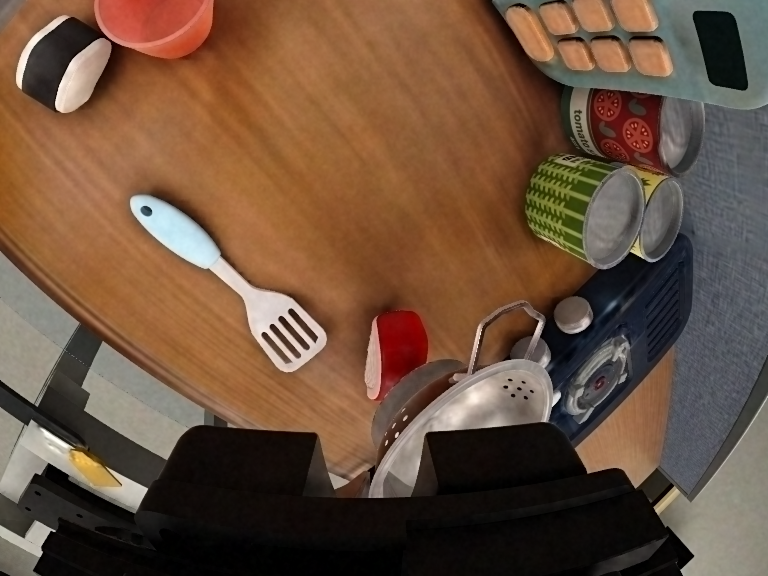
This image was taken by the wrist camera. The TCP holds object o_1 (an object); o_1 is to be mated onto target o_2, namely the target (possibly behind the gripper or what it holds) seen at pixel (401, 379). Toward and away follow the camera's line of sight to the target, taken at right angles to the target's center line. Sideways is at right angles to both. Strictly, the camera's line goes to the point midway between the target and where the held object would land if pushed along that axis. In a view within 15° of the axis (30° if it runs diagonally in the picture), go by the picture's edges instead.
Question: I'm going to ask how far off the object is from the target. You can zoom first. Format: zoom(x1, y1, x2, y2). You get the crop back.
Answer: zoom(330, 300, 540, 510)
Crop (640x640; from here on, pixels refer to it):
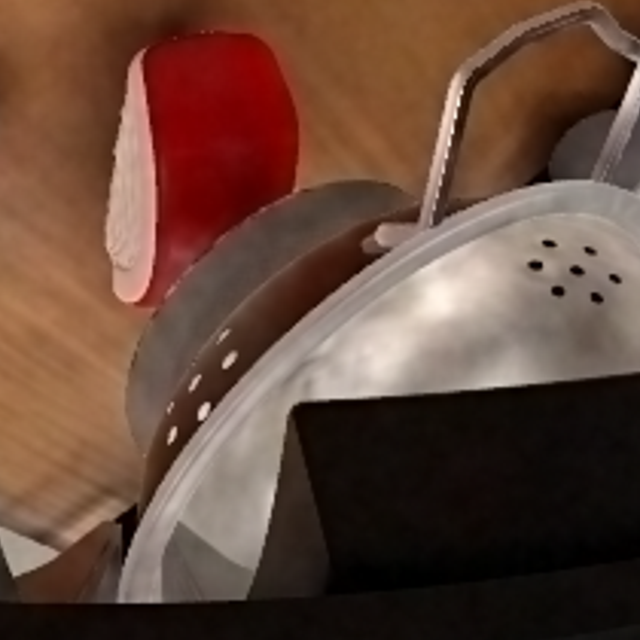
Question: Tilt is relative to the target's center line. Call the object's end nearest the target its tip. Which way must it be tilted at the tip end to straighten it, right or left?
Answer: right
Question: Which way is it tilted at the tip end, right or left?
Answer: left
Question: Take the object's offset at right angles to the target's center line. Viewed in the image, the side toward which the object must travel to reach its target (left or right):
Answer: Left
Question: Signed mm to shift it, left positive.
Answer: 2.3 mm
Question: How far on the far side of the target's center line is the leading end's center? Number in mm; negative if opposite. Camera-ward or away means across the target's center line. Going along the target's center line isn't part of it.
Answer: -0.4
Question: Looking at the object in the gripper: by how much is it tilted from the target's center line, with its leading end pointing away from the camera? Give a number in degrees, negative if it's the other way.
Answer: 1
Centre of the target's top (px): [216, 241]
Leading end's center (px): [292, 339]
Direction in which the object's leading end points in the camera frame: [-0.46, -0.33, 0.82]
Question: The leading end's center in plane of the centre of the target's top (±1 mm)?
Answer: No
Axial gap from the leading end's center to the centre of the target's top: 28.4 mm
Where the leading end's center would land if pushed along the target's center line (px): [227, 233]
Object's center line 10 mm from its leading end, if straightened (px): [318, 382]
